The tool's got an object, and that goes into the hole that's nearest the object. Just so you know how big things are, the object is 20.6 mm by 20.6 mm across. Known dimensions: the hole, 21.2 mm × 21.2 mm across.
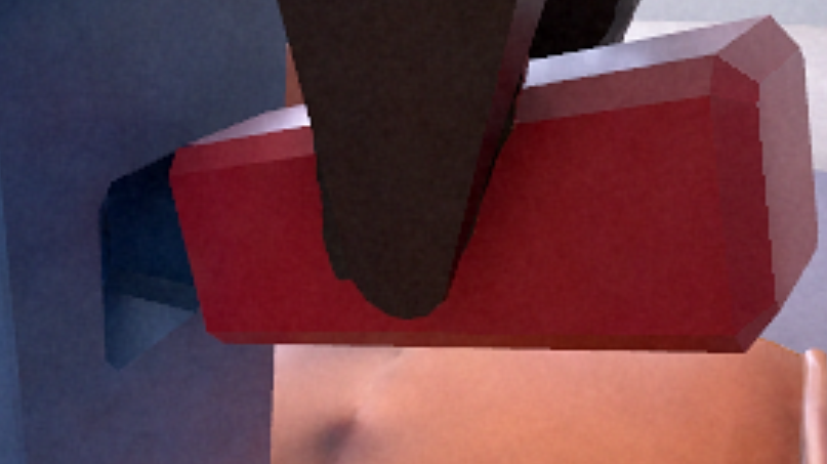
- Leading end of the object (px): [246, 224]
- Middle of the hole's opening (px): [158, 254]
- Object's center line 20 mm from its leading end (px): [428, 207]
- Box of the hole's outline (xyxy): [97, 134, 206, 379]
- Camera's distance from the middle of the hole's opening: 10.5 cm
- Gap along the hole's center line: 8.4 mm
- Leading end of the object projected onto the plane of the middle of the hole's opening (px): [177, 212]
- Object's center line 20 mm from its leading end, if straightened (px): [439, 259]
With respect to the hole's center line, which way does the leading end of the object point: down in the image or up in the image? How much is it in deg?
12 deg down
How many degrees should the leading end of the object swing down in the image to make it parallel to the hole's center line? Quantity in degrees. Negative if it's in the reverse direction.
-12
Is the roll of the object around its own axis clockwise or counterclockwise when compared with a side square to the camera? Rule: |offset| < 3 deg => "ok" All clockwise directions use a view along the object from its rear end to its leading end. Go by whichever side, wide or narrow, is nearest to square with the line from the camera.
Counterclockwise
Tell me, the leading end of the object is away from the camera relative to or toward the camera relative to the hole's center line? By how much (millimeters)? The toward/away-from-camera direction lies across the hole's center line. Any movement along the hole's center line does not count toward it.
2.4 mm away
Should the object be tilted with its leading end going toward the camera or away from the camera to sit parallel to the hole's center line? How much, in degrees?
12 deg toward
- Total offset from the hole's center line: 5.5 mm
